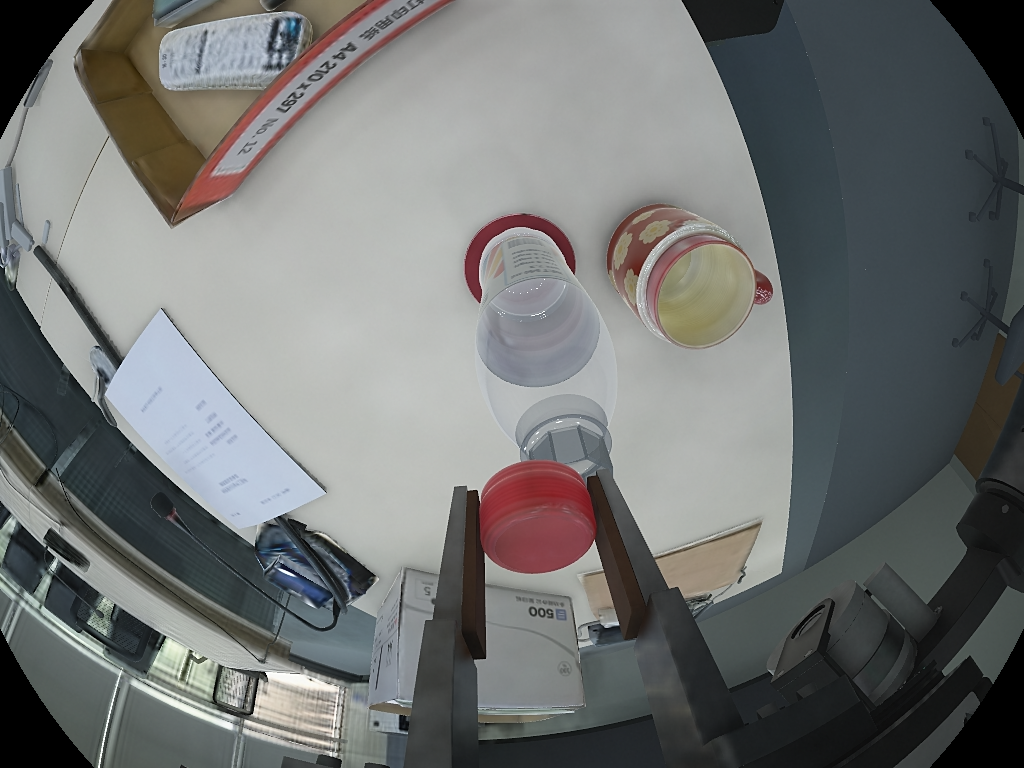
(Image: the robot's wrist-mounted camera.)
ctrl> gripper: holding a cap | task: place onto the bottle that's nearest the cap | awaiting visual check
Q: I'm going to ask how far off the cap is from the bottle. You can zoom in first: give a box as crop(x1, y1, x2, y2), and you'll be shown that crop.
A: crop(360, 360, 670, 670)
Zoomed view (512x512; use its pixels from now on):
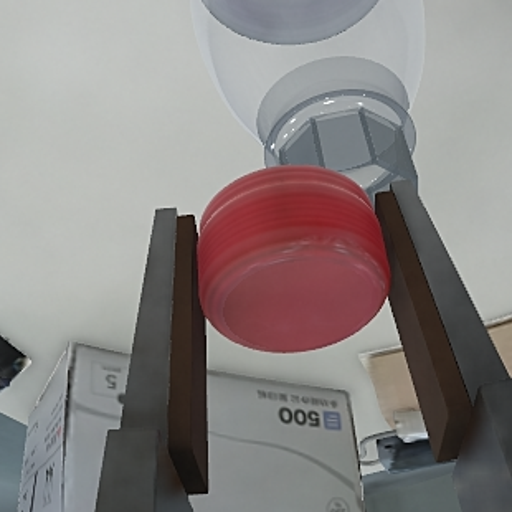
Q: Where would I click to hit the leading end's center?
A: (287, 229)
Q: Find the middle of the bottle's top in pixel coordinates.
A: (354, 208)
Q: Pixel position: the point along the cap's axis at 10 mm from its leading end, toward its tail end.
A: (293, 270)
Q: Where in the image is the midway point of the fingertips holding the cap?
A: (287, 233)
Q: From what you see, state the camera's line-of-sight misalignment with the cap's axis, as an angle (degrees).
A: 46.1
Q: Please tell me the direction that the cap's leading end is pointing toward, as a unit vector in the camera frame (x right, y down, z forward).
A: [-0.06, -0.48, 0.87]
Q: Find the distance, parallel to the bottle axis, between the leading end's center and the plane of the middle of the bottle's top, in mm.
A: 5.1 mm
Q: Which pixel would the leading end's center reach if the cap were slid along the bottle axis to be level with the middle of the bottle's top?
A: (284, 208)
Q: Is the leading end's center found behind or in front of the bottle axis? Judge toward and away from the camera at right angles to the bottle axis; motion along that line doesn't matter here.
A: in front
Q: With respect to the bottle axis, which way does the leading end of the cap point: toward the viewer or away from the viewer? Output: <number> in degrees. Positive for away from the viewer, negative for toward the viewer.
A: +5.9
